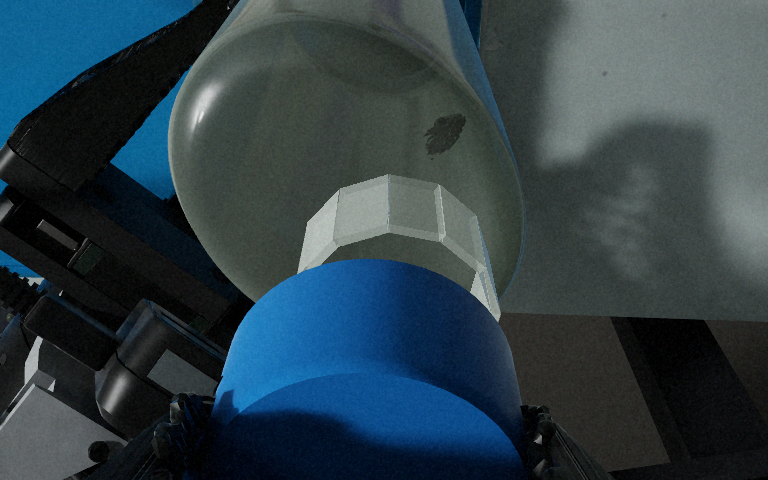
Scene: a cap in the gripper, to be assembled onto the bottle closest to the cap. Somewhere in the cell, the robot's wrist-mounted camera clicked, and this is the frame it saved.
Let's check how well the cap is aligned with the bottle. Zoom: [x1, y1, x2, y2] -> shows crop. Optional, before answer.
[160, 10, 630, 480]
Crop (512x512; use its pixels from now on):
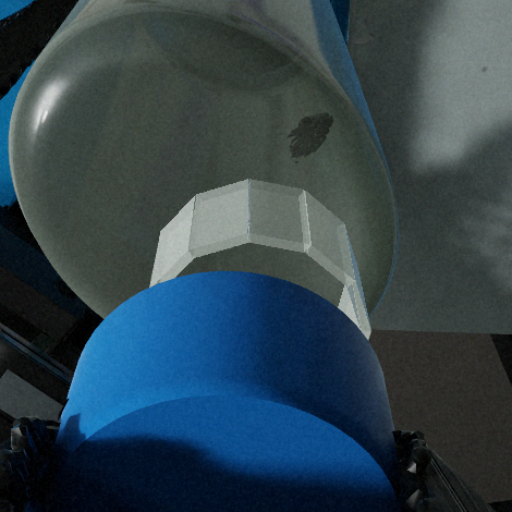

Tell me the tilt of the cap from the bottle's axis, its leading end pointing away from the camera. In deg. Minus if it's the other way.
0

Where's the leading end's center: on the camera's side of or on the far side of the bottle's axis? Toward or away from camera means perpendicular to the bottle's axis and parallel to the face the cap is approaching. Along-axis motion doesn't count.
camera's side

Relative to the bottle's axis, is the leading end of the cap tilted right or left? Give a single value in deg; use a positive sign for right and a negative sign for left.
0

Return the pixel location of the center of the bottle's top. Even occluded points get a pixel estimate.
(254, 336)

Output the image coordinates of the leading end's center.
(229, 408)

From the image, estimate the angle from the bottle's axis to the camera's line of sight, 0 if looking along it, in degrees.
34°

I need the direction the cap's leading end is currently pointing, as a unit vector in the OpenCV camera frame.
[0.02, -0.47, 0.88]

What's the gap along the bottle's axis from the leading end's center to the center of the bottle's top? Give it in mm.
18.9 mm

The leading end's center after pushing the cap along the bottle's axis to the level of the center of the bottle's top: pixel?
(232, 323)
